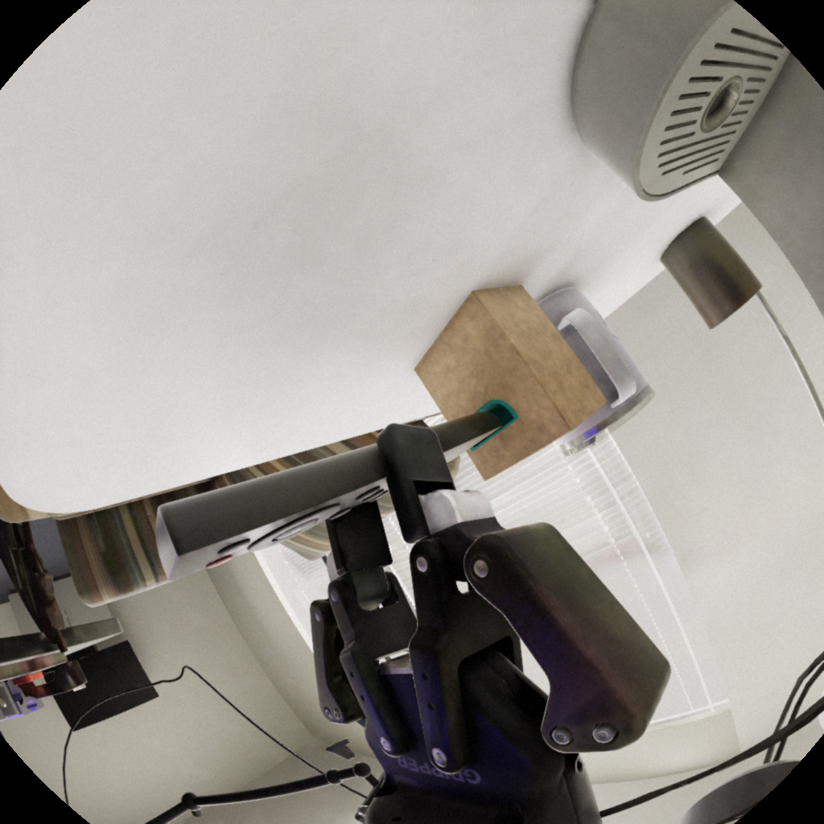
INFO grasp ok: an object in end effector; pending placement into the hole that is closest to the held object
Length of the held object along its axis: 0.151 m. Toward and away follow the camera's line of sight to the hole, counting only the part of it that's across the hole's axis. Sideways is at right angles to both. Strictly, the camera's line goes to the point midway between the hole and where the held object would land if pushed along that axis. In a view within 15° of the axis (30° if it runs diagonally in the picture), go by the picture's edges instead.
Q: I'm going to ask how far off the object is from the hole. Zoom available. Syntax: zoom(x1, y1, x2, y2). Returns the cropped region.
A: zoom(270, 230, 670, 630)
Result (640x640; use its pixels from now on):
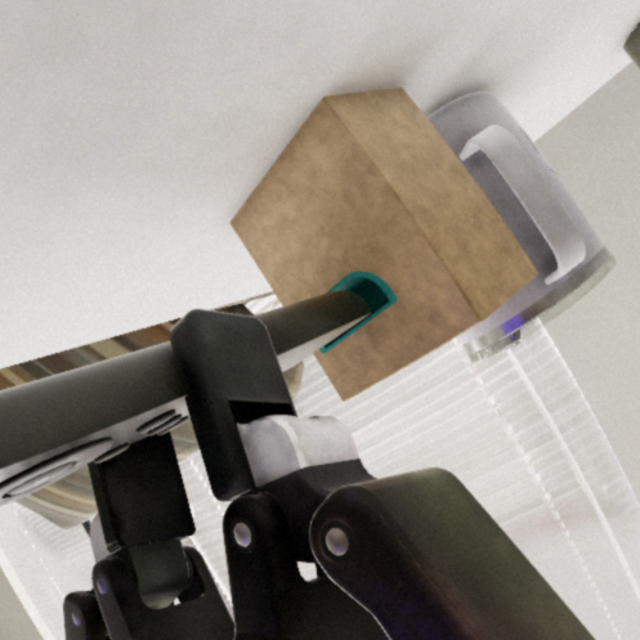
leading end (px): (319, 324)
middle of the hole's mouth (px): (344, 309)
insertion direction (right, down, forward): [0.76, -0.32, 0.57]
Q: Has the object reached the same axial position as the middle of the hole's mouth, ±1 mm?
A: no
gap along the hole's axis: 12.6 mm
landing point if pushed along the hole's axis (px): (343, 311)
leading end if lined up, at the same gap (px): (319, 322)
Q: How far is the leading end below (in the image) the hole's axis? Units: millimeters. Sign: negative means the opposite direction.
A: 0.6
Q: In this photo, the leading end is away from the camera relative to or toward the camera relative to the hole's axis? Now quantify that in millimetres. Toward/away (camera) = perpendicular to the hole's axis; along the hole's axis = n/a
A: away, 0.6 mm
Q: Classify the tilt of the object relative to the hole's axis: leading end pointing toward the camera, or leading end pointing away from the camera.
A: away
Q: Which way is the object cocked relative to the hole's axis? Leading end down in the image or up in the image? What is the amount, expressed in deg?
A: down, 3°
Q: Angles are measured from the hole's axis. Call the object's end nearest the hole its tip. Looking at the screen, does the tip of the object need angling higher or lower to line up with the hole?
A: Higher
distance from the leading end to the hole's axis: 0.8 mm
